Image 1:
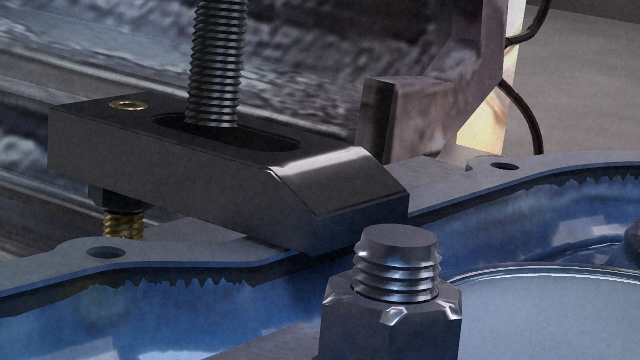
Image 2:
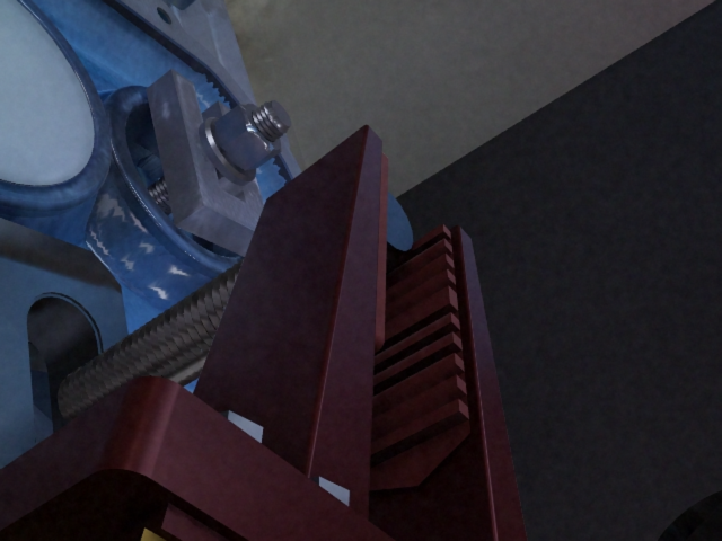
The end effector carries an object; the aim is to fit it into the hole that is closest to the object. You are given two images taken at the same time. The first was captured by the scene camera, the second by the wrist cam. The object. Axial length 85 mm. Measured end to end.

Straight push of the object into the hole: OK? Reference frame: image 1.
Not yet. Tilt the object's back end 9° closer to the camera, pivoting on its leading end. Shift the object 3.5 mm right. Then guide it straight in.
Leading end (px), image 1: (210, 123)
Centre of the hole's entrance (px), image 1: (223, 131)
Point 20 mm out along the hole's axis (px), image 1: (227, 60)
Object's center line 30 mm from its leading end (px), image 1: (220, 14)
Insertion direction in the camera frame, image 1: [-0.08, 0.96, 0.26]
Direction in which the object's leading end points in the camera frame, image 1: [-0.10, 0.99, 0.12]
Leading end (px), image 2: (88, 402)
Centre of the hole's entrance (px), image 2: (72, 393)
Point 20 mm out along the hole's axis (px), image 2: (136, 353)
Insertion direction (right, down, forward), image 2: [-0.81, 0.48, 0.34]
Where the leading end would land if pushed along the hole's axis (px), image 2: (82, 405)
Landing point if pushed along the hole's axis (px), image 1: (210, 130)
